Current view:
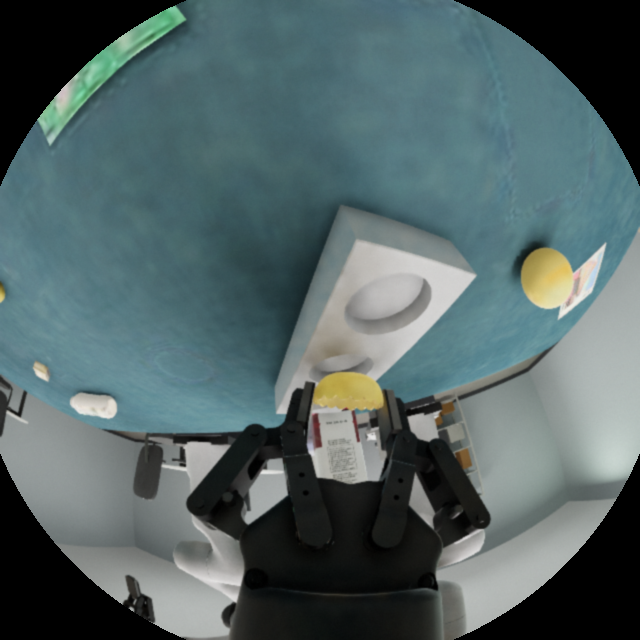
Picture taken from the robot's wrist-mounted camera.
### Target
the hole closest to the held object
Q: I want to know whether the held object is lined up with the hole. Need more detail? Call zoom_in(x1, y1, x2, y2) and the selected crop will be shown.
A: zoom_in(260, 270, 390, 400)
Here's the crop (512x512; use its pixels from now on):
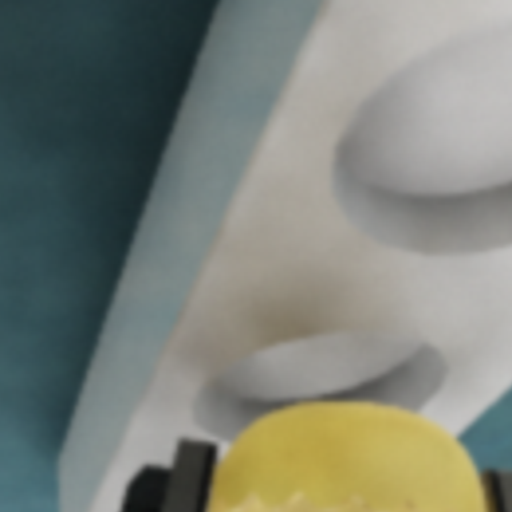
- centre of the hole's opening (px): [320, 397]
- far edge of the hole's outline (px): [331, 443]
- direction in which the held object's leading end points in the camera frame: [0.11, -0.87, 0.47]
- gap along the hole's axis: 13 mm
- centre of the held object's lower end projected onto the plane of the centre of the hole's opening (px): [341, 358]
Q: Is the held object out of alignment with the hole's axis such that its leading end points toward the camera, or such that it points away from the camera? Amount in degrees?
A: toward, 7°
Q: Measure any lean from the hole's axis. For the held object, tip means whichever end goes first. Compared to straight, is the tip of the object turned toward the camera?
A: Yes
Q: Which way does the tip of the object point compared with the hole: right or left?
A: Right
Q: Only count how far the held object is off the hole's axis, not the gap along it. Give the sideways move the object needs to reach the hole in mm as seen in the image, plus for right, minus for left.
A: -5 mm
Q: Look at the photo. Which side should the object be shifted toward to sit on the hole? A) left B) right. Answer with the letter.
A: A
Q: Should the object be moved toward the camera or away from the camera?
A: away from the camera
